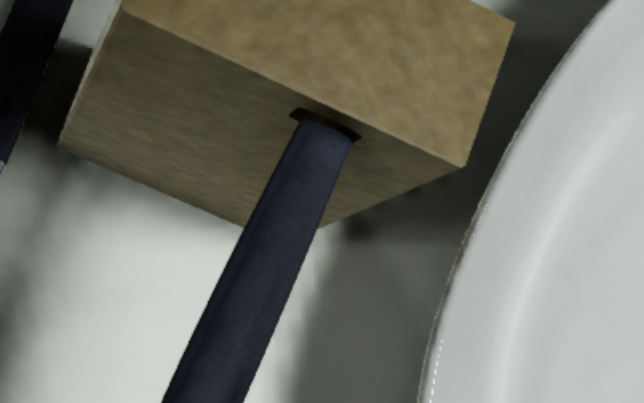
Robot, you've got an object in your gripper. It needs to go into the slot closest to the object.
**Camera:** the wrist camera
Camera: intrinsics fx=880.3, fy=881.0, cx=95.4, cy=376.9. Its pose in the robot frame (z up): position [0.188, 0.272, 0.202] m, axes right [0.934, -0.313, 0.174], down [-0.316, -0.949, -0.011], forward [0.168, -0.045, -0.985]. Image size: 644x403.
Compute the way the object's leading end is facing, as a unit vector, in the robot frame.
[0.69, 0.72, 0.03]
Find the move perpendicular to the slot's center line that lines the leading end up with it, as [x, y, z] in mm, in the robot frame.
[-0.1, 0.1, -0.7]
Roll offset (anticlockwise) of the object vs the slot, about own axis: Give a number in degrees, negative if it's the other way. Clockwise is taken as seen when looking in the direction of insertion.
+12
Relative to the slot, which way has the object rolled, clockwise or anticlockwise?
Anticlockwise
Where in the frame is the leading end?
(327, 128)
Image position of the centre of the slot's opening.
(326, 125)
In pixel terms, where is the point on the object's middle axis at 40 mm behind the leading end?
(223, 352)
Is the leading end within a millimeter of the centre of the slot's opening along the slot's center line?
Yes
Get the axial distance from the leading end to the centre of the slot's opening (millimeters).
0.6 mm
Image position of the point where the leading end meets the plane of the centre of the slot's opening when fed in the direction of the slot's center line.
(328, 124)
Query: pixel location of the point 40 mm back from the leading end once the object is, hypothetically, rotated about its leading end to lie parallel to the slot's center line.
(242, 360)
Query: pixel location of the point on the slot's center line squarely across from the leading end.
(324, 128)
